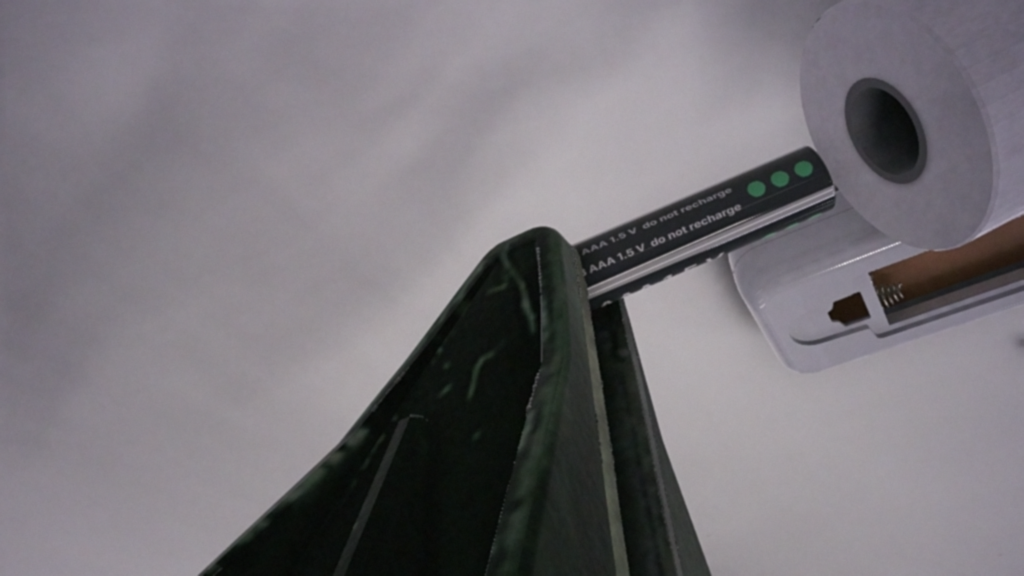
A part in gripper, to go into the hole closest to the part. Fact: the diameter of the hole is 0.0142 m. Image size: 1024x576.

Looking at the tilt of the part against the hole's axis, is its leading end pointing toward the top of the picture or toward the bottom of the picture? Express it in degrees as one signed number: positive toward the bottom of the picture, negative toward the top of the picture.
3.9

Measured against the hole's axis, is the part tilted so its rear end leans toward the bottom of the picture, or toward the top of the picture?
Up

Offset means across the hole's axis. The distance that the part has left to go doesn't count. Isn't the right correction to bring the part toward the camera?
No

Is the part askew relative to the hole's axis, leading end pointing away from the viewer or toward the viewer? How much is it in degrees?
Toward, 9.5°

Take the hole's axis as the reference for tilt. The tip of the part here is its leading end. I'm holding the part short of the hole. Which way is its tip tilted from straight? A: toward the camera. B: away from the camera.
A

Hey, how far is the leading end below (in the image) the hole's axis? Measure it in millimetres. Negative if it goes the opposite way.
1.6
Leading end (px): [820, 176]
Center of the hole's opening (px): [883, 131]
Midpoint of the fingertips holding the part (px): [497, 302]
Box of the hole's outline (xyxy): [850, 87, 919, 175]
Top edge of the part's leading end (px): [806, 143]
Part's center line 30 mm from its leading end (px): [629, 257]
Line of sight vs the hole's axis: 57.2°
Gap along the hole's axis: 13.2 mm
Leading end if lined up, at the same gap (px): [808, 169]
